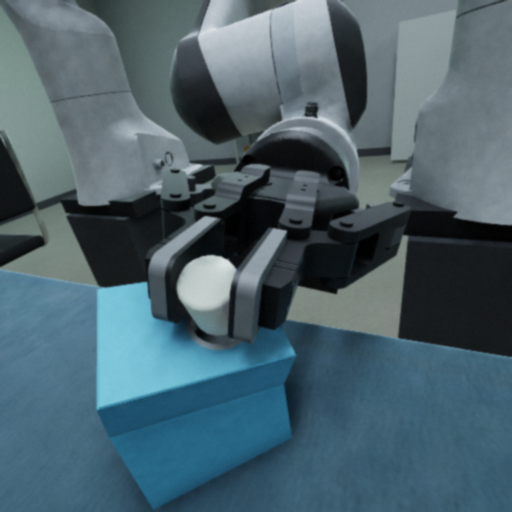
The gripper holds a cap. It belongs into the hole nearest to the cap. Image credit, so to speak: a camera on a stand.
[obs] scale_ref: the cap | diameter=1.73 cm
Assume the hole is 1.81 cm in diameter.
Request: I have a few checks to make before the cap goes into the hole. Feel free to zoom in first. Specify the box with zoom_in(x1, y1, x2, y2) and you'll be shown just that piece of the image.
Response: zoom_in(150, 240, 280, 370)
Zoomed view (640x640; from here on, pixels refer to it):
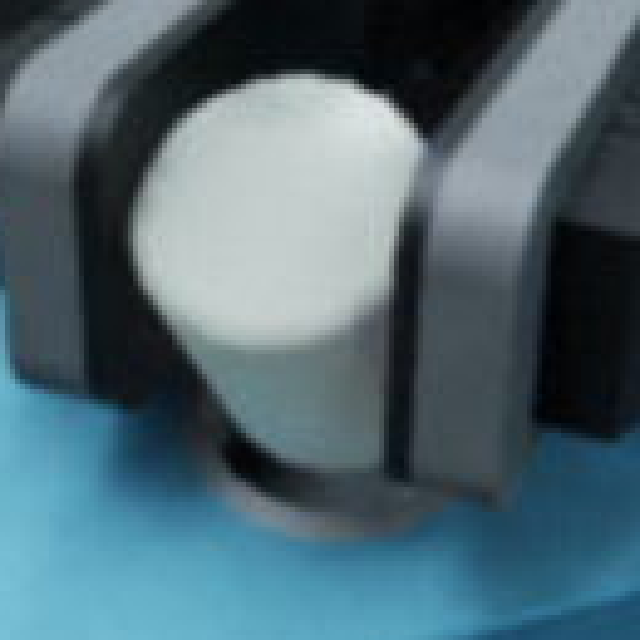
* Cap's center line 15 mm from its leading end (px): [302, 251]
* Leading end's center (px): [347, 349]
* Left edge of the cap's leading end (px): [220, 348]
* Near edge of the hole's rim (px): [323, 513]
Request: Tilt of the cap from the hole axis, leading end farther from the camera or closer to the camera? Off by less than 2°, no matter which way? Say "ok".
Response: Farther
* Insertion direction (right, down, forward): [-0.15, 0.75, 0.65]
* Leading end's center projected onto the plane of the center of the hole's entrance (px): [342, 395]
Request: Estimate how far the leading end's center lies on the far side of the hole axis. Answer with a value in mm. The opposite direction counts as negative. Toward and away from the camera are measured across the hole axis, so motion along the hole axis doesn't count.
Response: 0.3
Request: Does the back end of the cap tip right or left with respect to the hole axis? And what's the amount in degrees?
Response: 13° left
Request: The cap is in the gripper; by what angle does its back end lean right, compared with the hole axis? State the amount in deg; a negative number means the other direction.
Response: -13
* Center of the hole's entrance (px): [336, 398]
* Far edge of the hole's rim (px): [348, 297]
